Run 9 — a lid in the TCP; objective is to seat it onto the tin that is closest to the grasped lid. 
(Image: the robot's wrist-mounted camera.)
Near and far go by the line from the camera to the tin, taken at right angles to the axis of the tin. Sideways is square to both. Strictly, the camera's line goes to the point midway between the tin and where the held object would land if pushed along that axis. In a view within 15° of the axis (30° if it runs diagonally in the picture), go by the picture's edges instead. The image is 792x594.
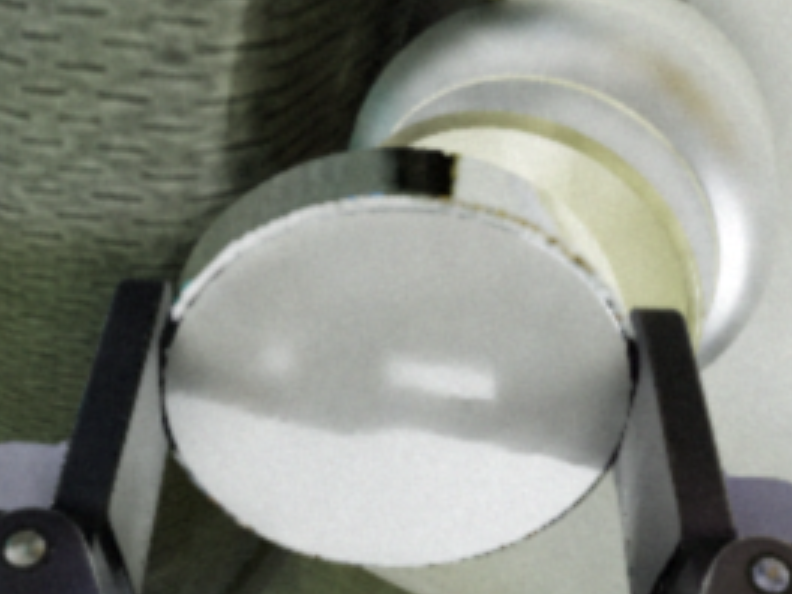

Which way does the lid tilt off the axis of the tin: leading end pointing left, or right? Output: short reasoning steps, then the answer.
Leading end at (397, 352)
10 mm back along its center line: (397, 397)
If it were straight, that would be at (367, 393)
The difference has a component of 27.8 px right
At about 7.57 px/mm, that's 27.8 / 7.57 = 3.7 mm
Its tail end leans asin(3.7 / 10) = 22° that way, so its leading end points left
Answer: Left
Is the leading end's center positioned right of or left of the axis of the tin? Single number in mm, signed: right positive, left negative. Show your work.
Leading end at (397, 352), tin at (504, 299)
Gap along the axis ≈ 19.4 mm
Pushed straight on, it lands at (446, 282)
Its miss has a component of 57.5 px left
Scale that way ≈ 6.46 px/mm
Offset = 57.5 / 6.46 = 8.9 mm
Answer: -8.9
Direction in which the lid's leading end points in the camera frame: [0.01, -0.44, 0.90]
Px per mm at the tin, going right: 6.5
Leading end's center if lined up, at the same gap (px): (461, 371)
